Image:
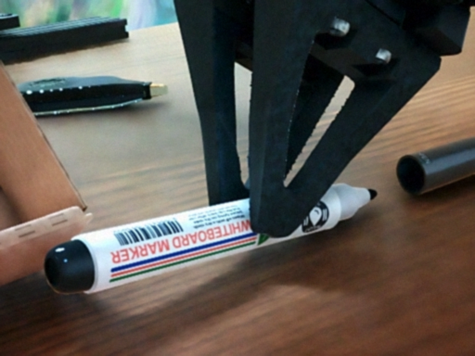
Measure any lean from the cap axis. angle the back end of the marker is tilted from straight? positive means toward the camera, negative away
+10°
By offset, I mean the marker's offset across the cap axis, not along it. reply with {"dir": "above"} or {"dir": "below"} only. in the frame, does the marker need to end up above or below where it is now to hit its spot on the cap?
{"dir": "above"}
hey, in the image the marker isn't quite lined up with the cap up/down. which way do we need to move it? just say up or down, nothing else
up
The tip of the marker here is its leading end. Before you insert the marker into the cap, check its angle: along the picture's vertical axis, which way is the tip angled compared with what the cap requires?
Down
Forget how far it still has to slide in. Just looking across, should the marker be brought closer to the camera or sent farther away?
closer
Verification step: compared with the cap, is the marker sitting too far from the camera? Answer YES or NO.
YES
